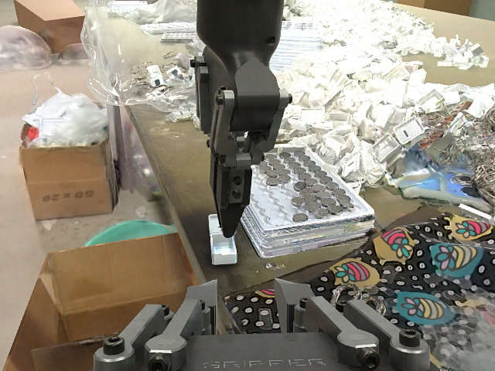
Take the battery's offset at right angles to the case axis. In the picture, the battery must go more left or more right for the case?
More left
